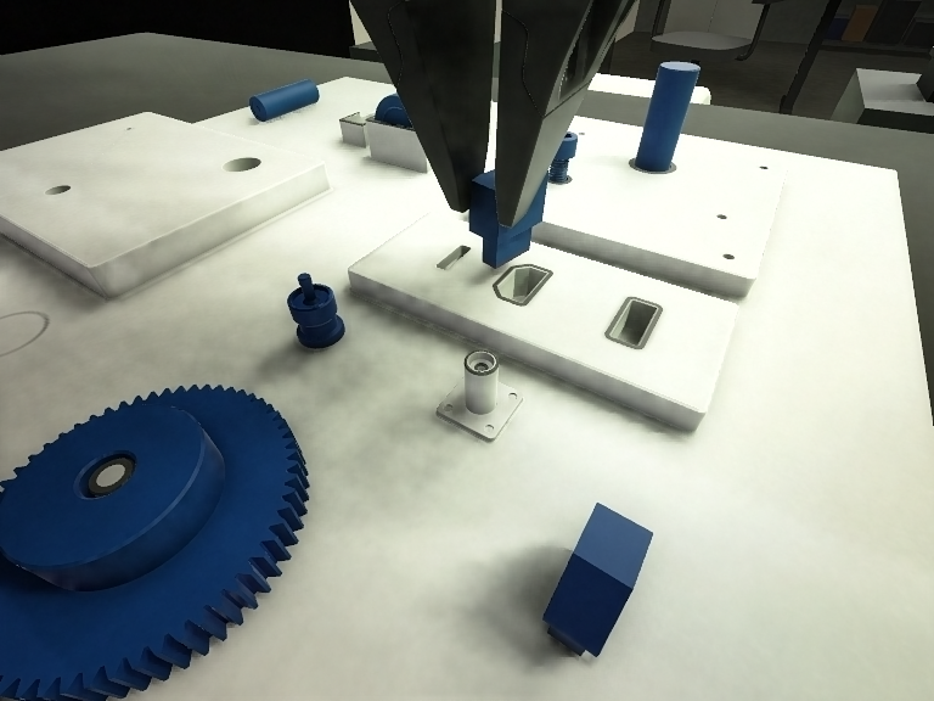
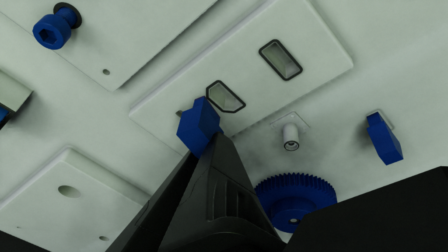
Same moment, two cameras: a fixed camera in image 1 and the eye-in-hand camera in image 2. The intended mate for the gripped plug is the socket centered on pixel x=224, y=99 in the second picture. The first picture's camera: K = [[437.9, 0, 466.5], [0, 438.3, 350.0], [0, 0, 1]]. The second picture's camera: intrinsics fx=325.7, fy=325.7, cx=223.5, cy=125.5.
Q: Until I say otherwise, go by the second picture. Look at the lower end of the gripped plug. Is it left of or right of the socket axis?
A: Left

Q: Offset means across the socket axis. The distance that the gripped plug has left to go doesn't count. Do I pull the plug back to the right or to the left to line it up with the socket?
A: right

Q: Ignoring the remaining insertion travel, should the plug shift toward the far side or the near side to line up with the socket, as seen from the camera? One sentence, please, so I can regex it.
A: It should shift toward the near side.
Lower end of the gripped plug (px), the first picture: (504, 254)
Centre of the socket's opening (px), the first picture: (521, 282)
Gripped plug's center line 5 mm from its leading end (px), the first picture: (505, 240)
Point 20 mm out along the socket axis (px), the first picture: (526, 226)
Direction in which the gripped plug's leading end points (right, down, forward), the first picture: [0.00, 0.72, 0.70]
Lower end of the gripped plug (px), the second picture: (206, 109)
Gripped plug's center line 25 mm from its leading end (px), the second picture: (199, 143)
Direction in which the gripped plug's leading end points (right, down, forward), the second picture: [0.09, -0.69, 0.72]
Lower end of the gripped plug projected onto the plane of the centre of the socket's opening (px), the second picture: (207, 102)
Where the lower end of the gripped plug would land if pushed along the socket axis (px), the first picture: (503, 268)

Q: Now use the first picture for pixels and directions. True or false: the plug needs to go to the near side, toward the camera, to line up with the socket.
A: True
